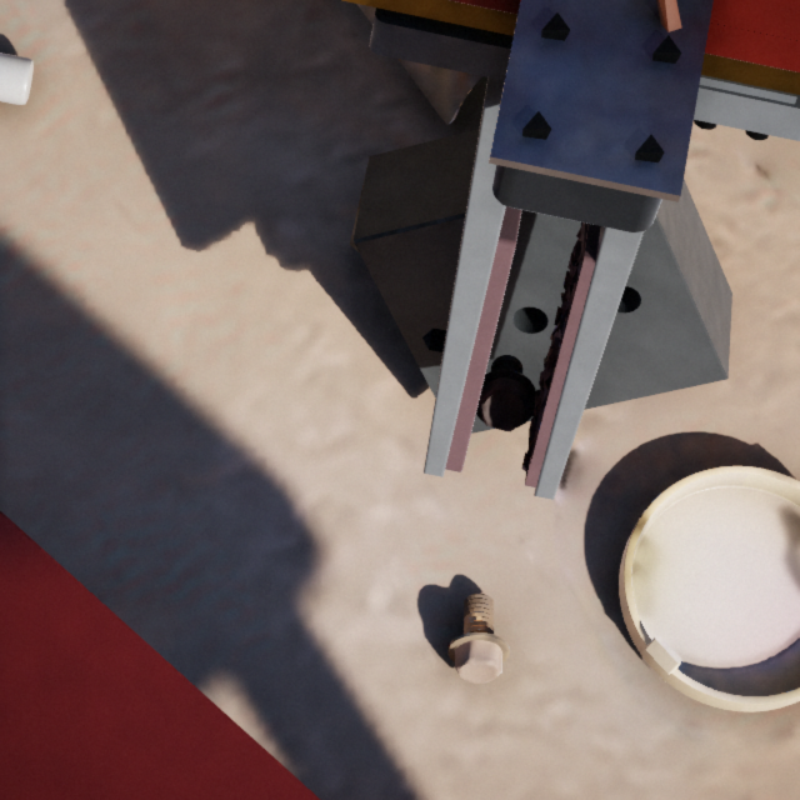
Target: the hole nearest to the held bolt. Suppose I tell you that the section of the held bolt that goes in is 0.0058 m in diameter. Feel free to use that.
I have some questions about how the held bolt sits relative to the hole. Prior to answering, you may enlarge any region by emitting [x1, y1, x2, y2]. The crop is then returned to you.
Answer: [350, 250, 590, 490]
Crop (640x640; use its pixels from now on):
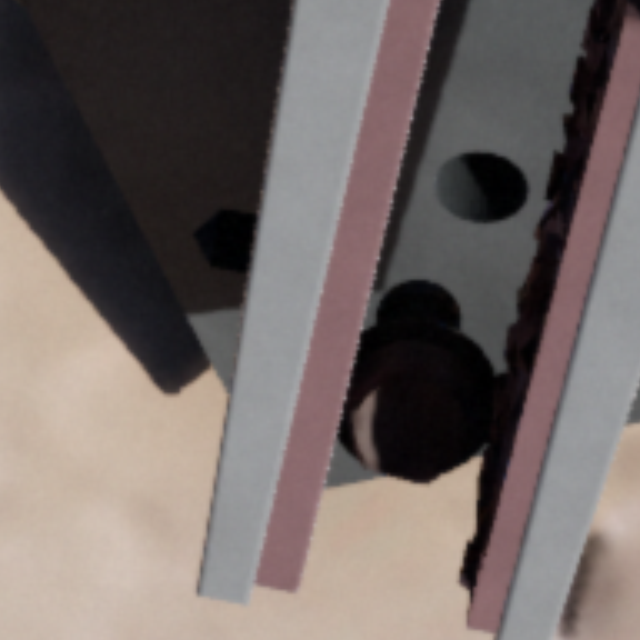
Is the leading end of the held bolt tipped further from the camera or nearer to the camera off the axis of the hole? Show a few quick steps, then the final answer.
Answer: Leading end at (418, 315)
10 mm back along its center line: (414, 376)
If it were straight, that would be at (405, 415)
The difference has a component of 34.4 px nearer to the camera
At about 10.83 px/mm, that's 34.4 / 10.83 = 3.2 mm
Its tail end leans asin(3.2 / 10) = 19° that way, so its leading end points further from the camera
So: Further
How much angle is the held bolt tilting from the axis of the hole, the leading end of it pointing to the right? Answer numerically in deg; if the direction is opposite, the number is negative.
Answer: -1
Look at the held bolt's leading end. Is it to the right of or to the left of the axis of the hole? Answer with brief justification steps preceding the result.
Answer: Leading end at (418, 315), hole at (481, 187)
Gap along the axis ≈ 10.2 mm
Pushed straight in, it lands at (431, 214)
Its miss has a component of 45.5 px to the left
Scale that way ≈ 14.56 px/mm
Offset = 45.5 / 14.56 = 3.1 mm
So: Left
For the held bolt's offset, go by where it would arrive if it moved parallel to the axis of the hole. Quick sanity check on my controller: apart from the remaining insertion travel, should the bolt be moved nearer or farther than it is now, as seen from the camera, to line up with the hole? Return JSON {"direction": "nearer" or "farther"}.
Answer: {"direction": "nearer"}
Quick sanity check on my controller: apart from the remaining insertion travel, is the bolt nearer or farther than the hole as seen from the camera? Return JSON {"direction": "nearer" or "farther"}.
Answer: {"direction": "farther"}
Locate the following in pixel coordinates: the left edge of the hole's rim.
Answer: (433, 181)
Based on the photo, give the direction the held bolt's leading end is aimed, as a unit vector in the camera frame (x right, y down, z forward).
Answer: [0.06, -0.42, 0.90]
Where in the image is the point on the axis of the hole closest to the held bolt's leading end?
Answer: (468, 287)
